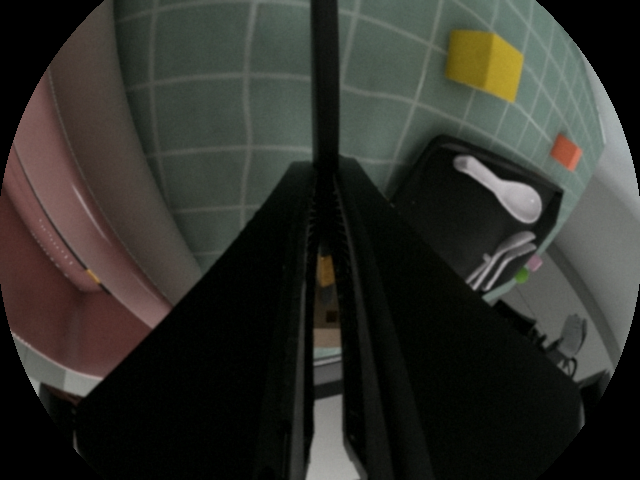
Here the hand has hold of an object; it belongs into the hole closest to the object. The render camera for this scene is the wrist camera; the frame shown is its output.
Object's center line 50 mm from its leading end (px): (325, 218)

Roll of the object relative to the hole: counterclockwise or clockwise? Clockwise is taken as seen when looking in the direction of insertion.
Counterclockwise
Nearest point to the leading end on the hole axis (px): (333, 300)

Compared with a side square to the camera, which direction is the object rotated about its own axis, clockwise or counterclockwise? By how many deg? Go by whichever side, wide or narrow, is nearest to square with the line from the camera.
Counterclockwise, 23°
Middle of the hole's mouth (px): (331, 316)

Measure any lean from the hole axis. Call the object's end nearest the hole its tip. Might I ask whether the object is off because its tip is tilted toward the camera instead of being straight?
No

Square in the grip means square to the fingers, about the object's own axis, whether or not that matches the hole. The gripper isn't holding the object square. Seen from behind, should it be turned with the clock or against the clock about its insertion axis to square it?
It should be turned with the clock.

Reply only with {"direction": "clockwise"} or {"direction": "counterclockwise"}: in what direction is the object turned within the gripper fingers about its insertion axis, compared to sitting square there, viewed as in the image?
{"direction": "counterclockwise"}
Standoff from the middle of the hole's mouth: 18 mm
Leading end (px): (324, 299)
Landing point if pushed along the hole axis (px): (324, 316)
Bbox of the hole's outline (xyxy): [325, 310, 338, 323]
